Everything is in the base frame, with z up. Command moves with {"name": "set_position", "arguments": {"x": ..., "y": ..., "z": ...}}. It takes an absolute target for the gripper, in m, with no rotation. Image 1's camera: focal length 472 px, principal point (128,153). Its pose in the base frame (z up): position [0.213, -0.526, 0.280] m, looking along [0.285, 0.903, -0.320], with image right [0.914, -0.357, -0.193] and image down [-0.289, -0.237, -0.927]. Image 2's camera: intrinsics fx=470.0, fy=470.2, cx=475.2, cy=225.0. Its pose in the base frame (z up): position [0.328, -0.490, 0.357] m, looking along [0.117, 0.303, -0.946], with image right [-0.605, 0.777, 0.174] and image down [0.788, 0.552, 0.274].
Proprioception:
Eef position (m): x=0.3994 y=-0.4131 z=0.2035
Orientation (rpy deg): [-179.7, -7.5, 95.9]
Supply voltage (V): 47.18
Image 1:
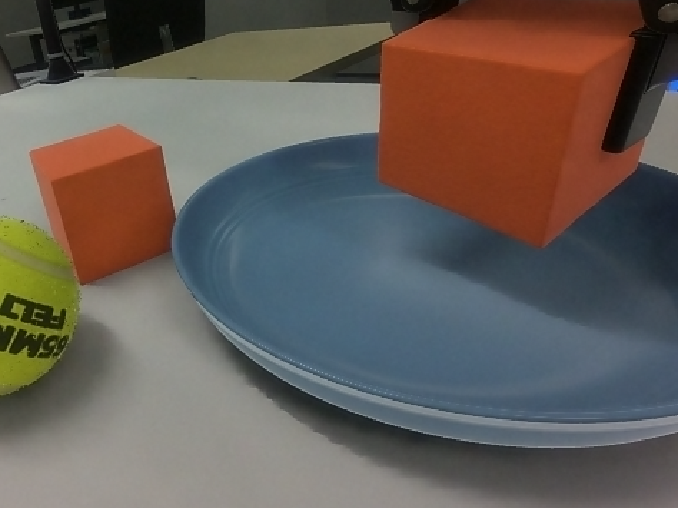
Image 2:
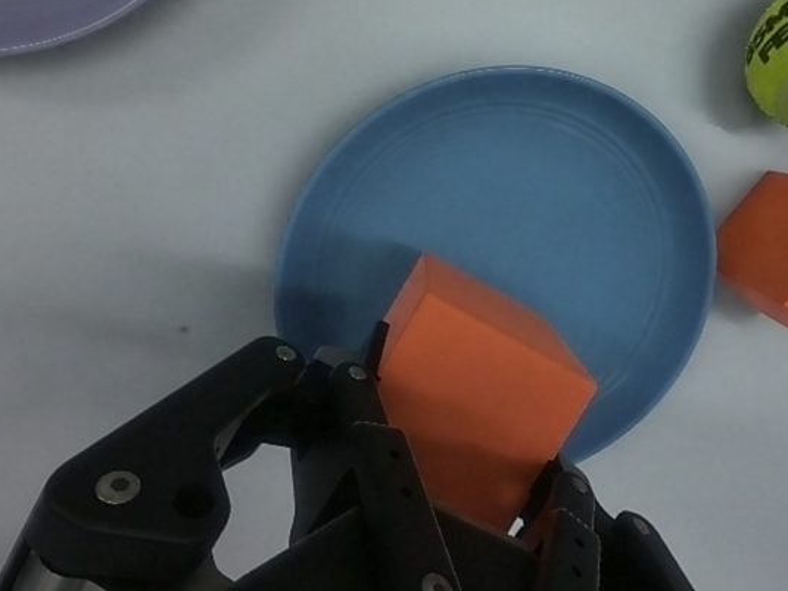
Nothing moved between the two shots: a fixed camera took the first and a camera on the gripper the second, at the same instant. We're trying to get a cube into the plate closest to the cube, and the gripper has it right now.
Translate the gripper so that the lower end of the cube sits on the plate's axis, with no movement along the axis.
{"name": "set_position", "arguments": {"x": 0.3709, "y": -0.3975, "z": 0.2035}}
